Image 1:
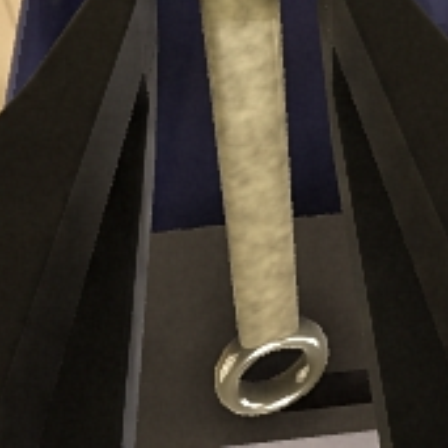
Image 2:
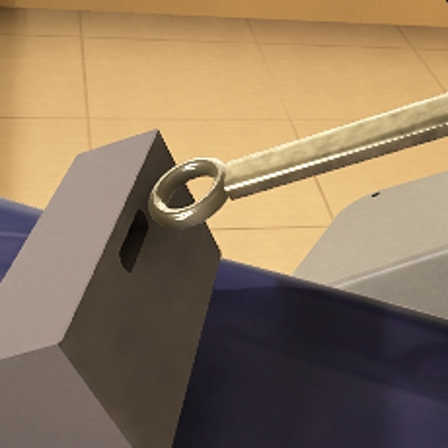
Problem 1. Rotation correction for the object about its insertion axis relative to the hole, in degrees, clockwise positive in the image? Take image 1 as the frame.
+13

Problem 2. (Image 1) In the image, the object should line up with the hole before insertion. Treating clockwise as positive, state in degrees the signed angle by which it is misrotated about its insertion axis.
-13°

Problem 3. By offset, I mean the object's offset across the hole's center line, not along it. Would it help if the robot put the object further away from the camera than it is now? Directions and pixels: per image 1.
Yes

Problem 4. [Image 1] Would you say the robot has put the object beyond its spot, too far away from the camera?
No

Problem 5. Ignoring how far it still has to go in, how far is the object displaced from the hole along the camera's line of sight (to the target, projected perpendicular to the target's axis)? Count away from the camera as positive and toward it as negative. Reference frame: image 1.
-2 mm

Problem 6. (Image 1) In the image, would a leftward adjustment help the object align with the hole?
No

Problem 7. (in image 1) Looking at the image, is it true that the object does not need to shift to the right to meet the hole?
No
